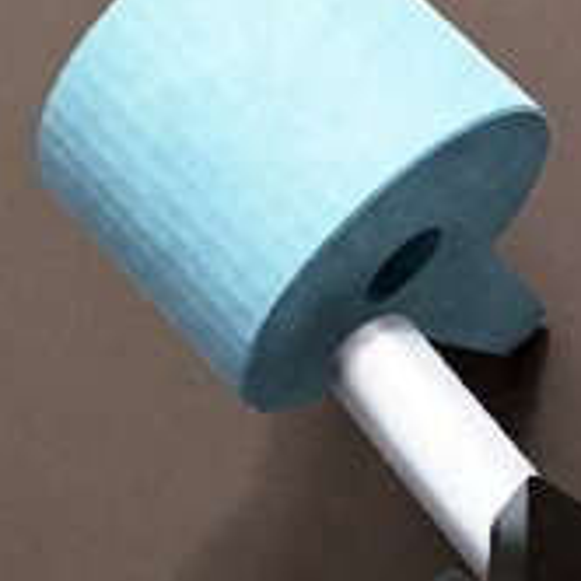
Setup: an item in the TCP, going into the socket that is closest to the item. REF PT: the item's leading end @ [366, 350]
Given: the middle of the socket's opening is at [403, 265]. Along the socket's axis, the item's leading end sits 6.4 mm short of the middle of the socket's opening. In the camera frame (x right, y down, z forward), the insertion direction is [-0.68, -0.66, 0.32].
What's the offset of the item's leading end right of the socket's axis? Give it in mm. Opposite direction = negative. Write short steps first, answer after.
Leading end at [366, 350], socket at [403, 265]
Gap along the axis ≈ 6.4 mm
Pushed straight in, it lands at [331, 313]
Its miss has a component of 84.7 px left
Scale that way ≈ 8.23 px/mm
Offset = 84.7 / 8.23 = 10.3 mm
=> -10.3
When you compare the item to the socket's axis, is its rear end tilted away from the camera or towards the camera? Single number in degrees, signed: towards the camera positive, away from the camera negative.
11
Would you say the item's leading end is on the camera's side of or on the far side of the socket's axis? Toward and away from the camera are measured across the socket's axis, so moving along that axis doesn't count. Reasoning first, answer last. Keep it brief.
Leading end at [366, 350], socket at [403, 265]
Gap along the axis ≈ 6.4 mm
Pushed straight in, it lands at [331, 313]
Its miss has a component of 16.9 px towards the camera
Scale that way ≈ 2.49 px/mm
Offset = 16.9 / 2.49 = 6.8 mm
=> Camera's side
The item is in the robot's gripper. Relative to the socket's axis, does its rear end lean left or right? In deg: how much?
4 deg left
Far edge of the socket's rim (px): [413, 277]
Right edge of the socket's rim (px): [441, 229]
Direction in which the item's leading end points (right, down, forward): [-0.58, -0.65, 0.50]
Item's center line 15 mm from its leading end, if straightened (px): [452, 439]
